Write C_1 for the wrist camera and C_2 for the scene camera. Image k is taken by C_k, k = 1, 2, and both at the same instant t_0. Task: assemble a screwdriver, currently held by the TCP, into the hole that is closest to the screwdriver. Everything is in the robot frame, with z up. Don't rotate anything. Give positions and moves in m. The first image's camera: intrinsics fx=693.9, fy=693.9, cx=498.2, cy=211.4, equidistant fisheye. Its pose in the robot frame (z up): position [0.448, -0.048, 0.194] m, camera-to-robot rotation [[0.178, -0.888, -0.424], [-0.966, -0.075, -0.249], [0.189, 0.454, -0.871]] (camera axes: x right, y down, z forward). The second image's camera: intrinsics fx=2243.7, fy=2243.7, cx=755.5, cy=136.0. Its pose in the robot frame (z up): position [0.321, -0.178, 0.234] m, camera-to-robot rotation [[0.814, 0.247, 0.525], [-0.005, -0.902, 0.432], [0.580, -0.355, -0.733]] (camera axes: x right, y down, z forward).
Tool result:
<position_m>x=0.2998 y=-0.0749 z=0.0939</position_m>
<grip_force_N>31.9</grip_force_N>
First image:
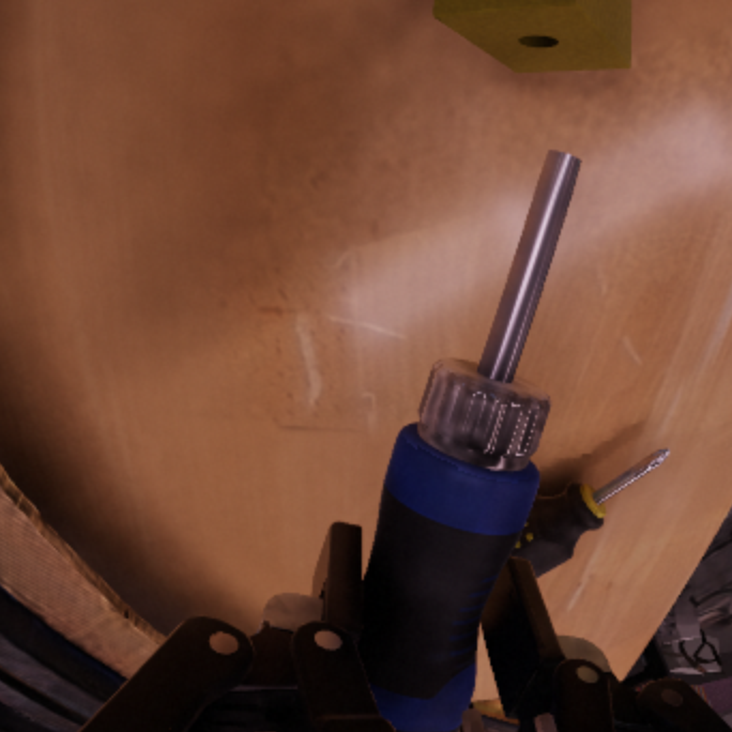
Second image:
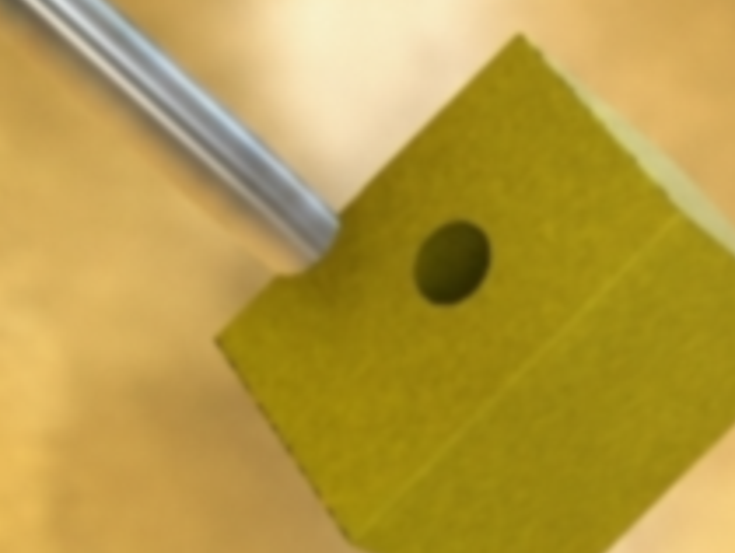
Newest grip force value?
31.9 N
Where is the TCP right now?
x=0.2998 y=-0.0749 z=0.0939
